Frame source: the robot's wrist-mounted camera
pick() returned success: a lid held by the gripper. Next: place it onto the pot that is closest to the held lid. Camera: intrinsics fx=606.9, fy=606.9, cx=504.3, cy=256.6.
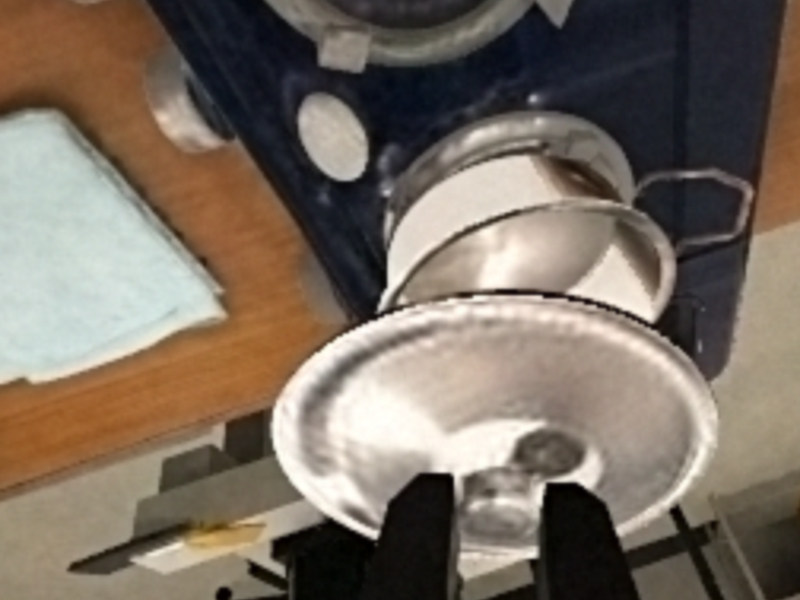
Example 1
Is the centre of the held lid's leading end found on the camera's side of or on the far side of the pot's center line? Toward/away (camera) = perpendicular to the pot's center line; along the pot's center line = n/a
camera's side
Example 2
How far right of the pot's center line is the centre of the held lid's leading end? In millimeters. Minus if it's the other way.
-17.1
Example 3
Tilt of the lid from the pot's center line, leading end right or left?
right
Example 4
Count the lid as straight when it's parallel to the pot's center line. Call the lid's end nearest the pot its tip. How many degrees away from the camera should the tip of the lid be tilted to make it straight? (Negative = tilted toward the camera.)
-10°
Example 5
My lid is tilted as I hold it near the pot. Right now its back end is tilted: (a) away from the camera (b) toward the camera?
b
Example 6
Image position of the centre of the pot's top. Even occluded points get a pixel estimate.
(529, 321)
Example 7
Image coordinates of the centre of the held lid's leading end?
(498, 449)
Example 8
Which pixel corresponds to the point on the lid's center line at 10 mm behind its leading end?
(499, 491)
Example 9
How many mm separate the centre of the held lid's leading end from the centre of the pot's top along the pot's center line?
45.7 mm
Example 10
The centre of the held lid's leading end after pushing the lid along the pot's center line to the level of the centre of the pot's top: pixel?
(458, 294)
